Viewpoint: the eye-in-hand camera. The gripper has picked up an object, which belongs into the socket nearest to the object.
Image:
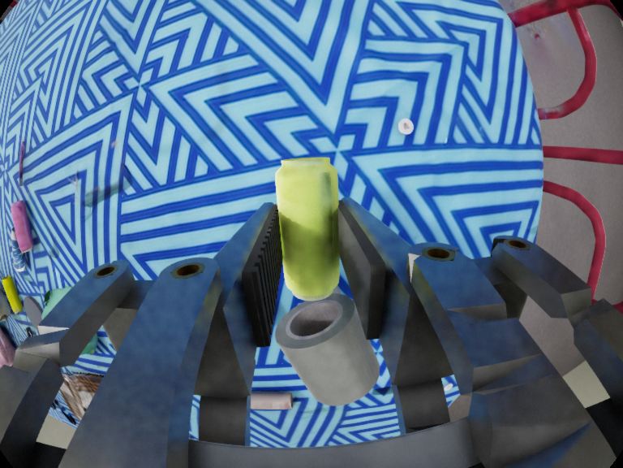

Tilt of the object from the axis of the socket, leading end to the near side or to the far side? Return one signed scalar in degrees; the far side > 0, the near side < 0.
8
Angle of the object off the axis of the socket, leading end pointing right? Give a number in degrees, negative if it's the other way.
-18
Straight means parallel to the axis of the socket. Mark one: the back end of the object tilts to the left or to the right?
right
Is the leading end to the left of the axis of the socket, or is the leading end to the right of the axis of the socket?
right
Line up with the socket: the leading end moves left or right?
left
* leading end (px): (312, 289)
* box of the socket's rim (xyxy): [289, 302, 338, 336]
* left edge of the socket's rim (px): (290, 329)
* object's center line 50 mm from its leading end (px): (306, 174)
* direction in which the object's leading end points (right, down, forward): [0.05, 0.94, 0.33]
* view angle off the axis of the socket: 59 degrees
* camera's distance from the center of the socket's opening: 12.5 cm
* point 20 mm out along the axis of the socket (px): (296, 283)
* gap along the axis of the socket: 14.8 mm
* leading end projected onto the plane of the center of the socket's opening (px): (325, 315)
